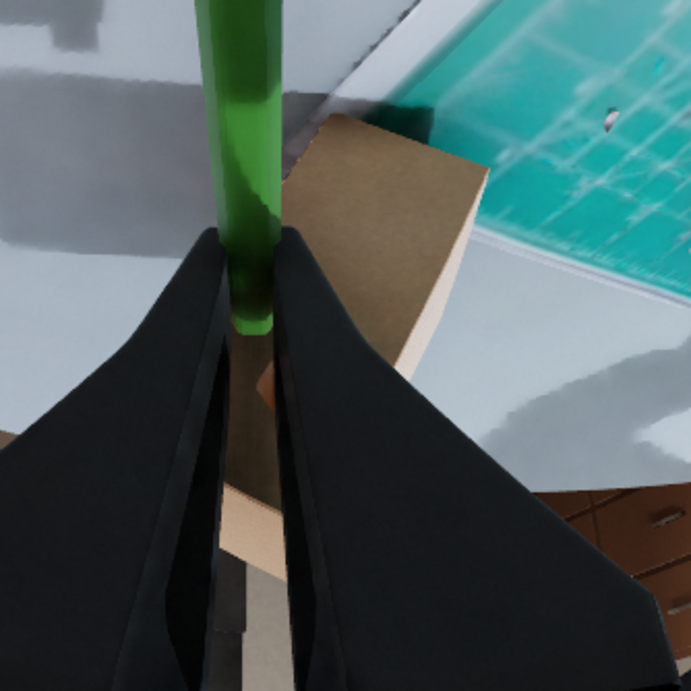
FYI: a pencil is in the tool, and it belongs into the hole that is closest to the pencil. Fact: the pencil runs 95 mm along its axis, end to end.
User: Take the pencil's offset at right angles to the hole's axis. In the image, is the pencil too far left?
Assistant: Yes
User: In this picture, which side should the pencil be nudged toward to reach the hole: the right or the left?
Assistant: It should be nudged toward the right.
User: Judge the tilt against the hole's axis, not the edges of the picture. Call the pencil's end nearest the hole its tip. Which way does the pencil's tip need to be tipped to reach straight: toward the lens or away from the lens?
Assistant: Toward the lens, by 4°.
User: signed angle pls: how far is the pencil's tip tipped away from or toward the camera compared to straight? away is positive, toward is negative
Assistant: +4°
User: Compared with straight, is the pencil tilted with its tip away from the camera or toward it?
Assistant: It's tilted with its tip away from the camera.
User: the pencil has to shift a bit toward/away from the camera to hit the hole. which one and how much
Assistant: toward, 8 mm
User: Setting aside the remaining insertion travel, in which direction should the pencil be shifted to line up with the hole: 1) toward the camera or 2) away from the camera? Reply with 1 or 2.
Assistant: 1
